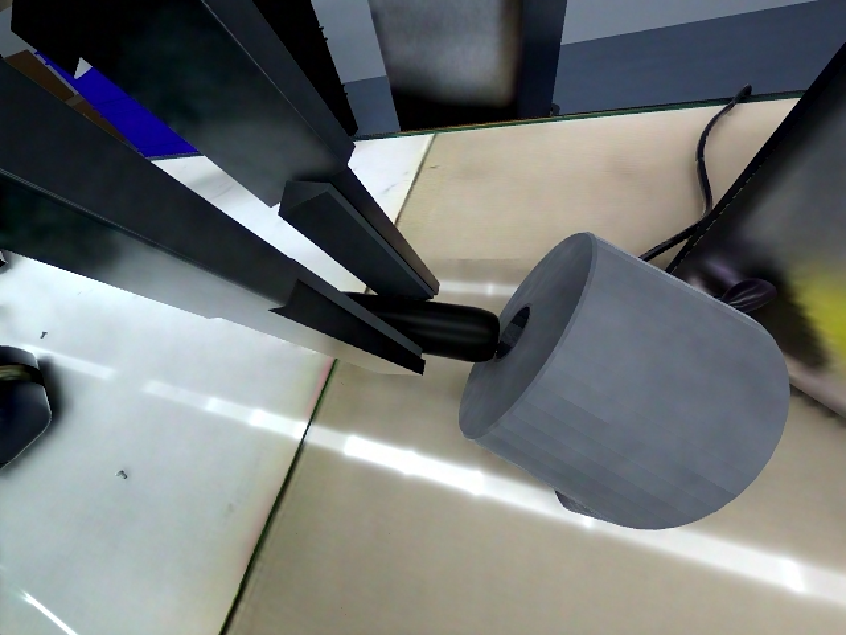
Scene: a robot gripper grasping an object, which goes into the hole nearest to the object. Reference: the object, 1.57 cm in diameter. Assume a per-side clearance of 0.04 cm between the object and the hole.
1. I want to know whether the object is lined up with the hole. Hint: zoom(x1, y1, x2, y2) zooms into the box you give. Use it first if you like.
zoom(360, 210, 580, 430)
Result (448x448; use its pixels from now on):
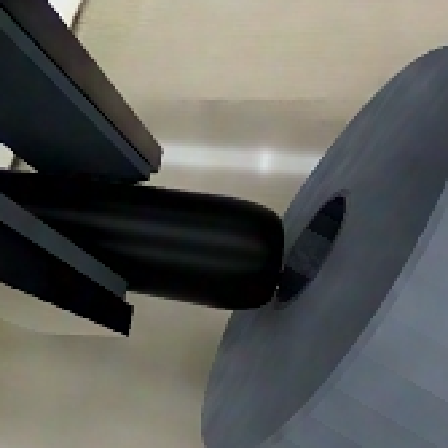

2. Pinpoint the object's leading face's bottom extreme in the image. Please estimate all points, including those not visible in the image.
[270, 308]

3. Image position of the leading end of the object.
[278, 260]

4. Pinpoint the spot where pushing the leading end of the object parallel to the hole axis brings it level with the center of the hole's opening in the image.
[295, 270]

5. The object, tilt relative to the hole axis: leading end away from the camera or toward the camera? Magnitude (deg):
3.7° toward

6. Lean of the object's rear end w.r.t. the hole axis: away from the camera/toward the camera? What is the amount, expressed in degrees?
3.7° away

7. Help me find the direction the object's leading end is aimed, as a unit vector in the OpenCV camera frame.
[0.98, 0.15, -0.14]

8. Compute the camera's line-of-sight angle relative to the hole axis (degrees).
75.9

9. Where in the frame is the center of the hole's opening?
[309, 249]

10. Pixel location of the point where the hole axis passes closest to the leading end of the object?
[292, 239]

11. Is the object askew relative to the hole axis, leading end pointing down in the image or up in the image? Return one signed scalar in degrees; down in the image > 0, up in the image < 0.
-21.2

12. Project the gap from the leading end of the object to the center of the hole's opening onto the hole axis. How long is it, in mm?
3 mm

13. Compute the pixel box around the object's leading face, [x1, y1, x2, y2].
[269, 213, 287, 308]

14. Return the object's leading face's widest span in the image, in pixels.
96

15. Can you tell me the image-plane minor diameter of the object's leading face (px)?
13
